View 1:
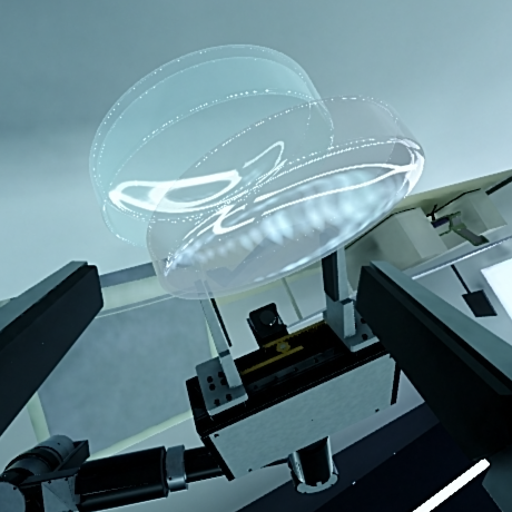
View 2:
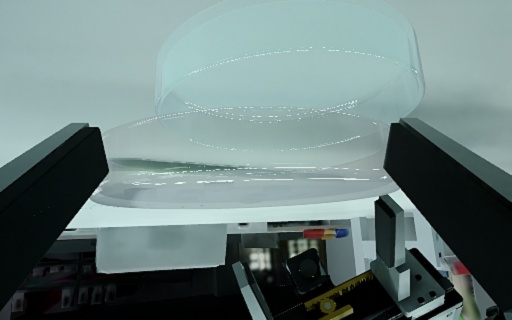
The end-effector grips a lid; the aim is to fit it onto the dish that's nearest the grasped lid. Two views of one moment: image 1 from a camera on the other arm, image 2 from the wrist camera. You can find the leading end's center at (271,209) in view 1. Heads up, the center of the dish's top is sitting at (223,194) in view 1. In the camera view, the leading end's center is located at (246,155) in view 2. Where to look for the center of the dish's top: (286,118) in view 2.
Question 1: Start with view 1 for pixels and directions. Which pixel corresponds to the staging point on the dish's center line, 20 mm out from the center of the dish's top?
(240,235)

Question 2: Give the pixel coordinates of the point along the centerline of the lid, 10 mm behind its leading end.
(281,230)

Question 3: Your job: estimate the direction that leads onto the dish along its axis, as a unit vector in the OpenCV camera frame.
[-0.36, -0.90, 0.25]

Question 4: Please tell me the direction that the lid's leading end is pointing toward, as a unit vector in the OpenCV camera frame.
[-0.37, -0.88, 0.29]

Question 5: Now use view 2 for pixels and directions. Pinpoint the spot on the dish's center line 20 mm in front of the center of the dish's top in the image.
(290,169)

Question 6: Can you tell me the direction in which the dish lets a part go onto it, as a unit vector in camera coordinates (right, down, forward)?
[-0.05, -0.97, 0.23]

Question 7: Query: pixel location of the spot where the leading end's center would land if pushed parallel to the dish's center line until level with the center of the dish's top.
(244,120)

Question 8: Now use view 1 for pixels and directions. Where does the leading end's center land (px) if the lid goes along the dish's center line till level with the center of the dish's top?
(258,182)

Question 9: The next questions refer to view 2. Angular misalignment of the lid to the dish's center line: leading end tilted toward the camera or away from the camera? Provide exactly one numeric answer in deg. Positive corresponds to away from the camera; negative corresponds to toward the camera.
-2.3

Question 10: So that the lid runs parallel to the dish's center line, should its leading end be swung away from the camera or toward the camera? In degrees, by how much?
2.3 degrees away

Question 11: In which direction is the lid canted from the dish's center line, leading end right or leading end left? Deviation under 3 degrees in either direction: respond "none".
none

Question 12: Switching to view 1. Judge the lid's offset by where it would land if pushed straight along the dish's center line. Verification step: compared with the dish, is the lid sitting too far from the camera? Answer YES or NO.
YES

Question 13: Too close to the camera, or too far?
Too far.
